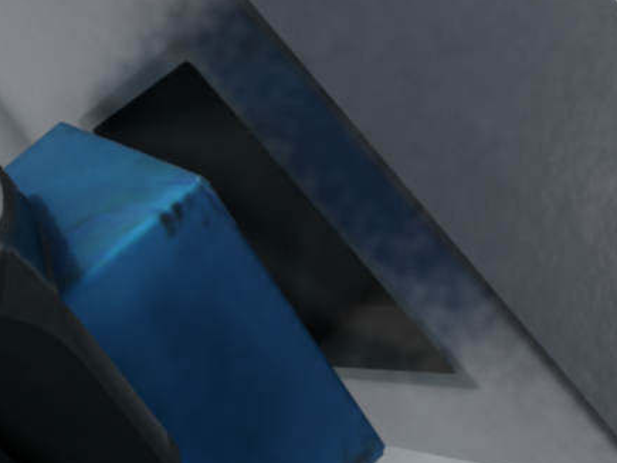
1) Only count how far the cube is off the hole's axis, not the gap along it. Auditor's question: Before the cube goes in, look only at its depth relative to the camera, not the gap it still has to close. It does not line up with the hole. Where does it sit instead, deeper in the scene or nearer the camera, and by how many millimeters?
Deeper in the scene, 7.0 mm

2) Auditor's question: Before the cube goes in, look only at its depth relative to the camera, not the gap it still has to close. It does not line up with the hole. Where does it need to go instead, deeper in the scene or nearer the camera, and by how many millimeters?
Nearer the camera, 7.0 mm

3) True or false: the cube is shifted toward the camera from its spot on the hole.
False

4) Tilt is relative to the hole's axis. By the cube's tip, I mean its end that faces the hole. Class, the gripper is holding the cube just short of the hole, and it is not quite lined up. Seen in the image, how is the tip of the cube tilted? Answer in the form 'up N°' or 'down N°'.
down 3°

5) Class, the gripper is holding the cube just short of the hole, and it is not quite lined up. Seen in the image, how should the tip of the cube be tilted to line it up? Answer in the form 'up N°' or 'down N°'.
up 3°

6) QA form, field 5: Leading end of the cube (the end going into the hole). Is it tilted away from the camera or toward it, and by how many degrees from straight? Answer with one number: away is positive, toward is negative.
-4°

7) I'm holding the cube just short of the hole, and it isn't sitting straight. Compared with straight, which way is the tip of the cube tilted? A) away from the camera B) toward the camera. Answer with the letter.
B
